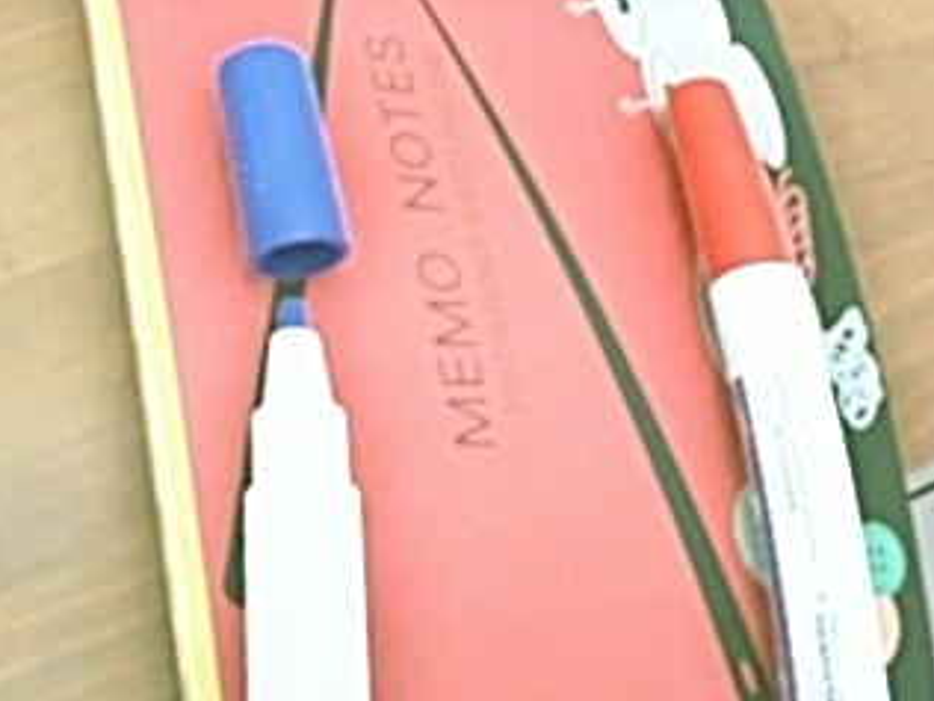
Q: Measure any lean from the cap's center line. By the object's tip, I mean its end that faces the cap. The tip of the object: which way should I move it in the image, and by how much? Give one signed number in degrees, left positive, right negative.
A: 6°
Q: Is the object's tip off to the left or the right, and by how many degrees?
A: The right, 6°
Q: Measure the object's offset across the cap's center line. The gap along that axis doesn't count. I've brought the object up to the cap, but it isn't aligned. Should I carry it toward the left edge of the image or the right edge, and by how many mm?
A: The right edge, 2.3 mm
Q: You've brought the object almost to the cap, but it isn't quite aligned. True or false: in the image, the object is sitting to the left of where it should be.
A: True
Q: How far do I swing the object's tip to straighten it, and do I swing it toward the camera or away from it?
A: 7°, toward the camera
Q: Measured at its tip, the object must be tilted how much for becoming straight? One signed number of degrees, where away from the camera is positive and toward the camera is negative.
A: -7°
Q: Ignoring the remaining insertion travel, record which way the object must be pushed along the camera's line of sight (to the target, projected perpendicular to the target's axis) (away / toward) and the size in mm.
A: Away, 1.9 mm
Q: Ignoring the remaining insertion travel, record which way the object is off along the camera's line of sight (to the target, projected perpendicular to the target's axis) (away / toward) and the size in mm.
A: Toward, 1.9 mm
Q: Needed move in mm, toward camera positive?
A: -1.9 mm
